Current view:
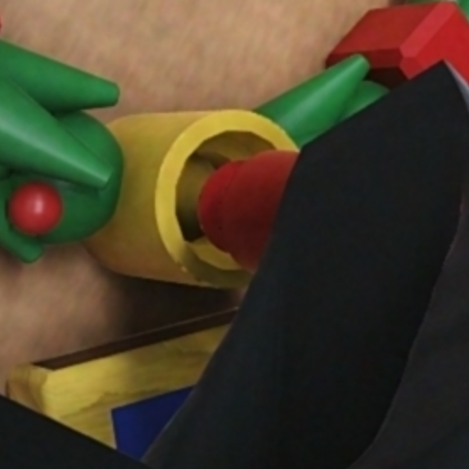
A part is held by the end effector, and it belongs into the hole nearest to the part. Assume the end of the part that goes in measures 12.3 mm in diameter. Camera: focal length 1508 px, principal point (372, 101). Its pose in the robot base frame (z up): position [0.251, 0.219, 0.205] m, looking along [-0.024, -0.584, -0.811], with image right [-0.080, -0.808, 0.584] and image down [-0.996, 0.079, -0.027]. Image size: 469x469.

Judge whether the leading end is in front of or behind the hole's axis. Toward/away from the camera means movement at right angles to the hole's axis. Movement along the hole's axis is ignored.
In front

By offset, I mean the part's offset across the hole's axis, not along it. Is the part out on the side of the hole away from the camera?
No

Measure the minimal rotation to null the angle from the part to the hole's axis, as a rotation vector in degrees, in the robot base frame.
[1, 3, 0]

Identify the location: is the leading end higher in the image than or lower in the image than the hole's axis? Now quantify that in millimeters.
0.9 mm lower

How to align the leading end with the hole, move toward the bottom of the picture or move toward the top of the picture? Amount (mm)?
0.9 mm up

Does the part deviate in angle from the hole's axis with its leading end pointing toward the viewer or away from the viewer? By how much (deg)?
0.5° away

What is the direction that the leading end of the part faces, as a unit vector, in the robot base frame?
[0.05, -0.02, -1.00]

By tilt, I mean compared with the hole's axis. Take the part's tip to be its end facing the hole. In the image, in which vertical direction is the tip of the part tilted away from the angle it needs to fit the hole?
Up

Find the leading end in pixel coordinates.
(234, 206)

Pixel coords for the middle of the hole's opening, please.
(236, 199)

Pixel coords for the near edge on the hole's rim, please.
(174, 196)

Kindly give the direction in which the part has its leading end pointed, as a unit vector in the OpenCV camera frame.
[-0.57, -0.03, 0.82]

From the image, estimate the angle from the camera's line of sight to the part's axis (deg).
30.3

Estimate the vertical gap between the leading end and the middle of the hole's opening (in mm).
4.3

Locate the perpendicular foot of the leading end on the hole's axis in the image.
(253, 200)

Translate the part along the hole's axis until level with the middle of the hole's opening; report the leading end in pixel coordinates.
(218, 205)

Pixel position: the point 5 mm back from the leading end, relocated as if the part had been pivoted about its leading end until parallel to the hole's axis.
(254, 207)
